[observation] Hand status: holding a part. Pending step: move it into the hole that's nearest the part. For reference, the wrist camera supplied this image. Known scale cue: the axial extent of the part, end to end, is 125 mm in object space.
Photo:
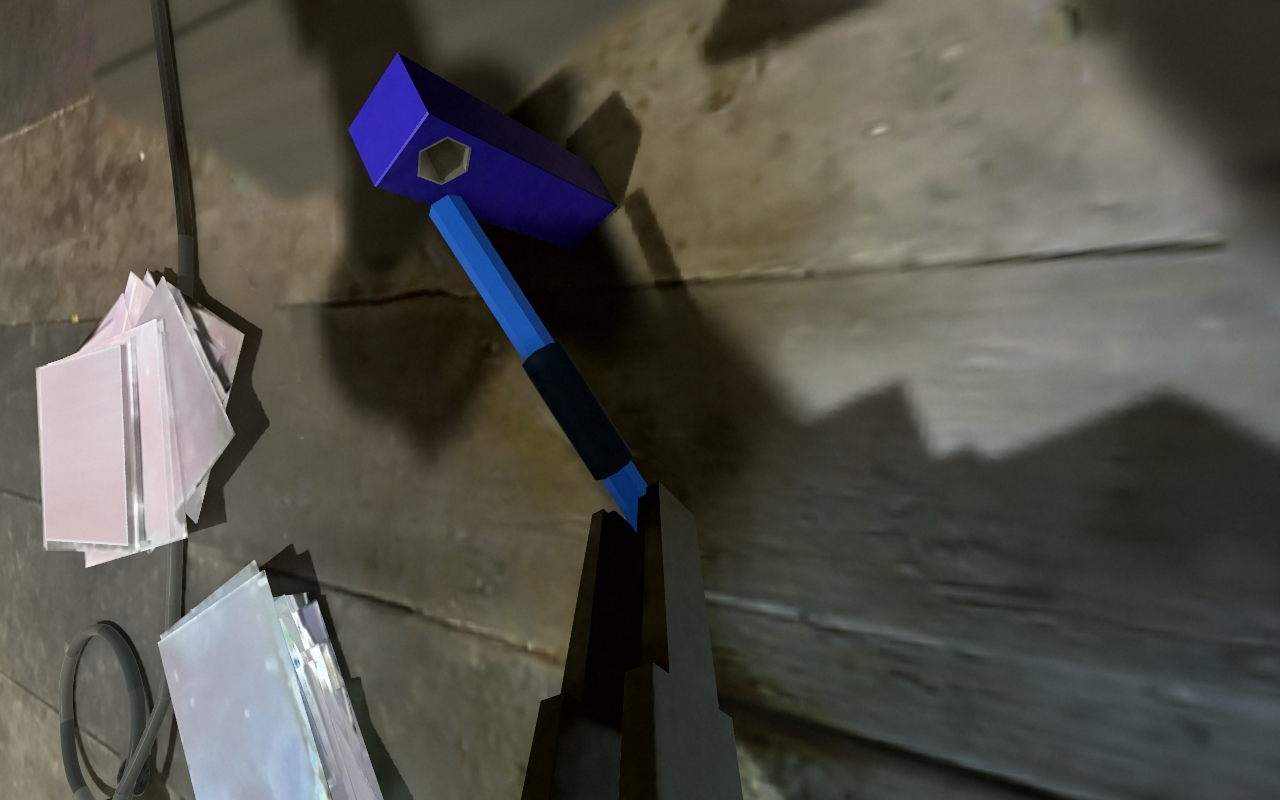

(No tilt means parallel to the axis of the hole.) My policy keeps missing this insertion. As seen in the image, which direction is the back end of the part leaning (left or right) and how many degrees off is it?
Right, 6 degrees
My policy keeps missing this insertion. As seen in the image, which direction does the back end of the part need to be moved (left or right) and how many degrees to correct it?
Left, 6 degrees
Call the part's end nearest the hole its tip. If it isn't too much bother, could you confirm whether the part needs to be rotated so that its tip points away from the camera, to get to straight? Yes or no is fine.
Yes
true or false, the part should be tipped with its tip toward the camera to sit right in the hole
false
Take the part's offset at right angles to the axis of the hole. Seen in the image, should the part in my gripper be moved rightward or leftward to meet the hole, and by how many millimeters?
Rightward, 5 mm
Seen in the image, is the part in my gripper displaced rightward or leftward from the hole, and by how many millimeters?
Leftward, 5 mm
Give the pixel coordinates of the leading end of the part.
[444, 205]
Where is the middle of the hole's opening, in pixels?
[444, 161]
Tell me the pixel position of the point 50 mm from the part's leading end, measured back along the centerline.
[551, 370]
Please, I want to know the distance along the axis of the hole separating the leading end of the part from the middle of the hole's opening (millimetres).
14 mm
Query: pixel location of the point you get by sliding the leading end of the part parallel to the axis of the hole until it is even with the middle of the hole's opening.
[424, 164]
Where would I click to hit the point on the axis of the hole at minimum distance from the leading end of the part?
[464, 202]
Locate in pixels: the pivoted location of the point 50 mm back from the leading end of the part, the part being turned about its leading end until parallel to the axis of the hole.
[525, 370]
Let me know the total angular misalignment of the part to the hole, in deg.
16 degrees
